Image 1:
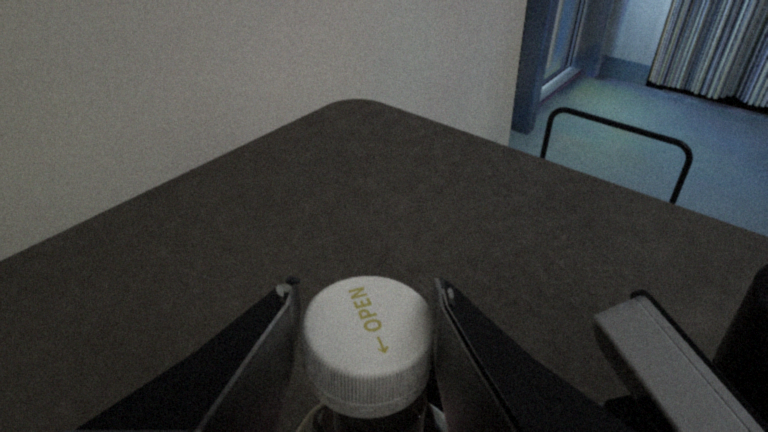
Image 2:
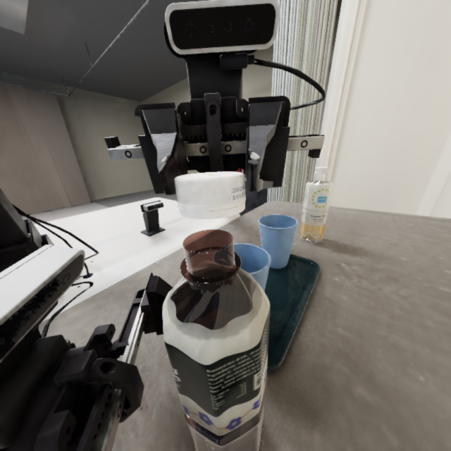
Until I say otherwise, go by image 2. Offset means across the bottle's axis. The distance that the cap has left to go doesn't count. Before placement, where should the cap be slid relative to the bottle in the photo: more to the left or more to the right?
It should be slid more to the left.

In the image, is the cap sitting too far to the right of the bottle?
Yes

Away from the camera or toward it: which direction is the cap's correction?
Toward the camera.

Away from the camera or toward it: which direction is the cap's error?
Away from the camera.

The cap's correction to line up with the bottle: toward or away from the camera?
Toward
